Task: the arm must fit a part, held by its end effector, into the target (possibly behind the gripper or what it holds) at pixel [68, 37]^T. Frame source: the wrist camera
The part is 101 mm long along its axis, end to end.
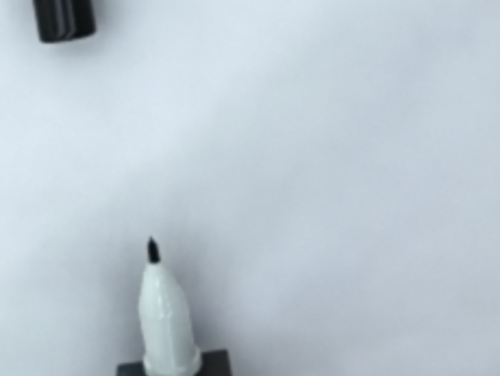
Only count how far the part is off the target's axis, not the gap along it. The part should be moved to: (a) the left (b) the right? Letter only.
a
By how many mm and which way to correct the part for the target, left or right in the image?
7.9 mm left
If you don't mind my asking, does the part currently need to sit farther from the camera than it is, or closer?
farther
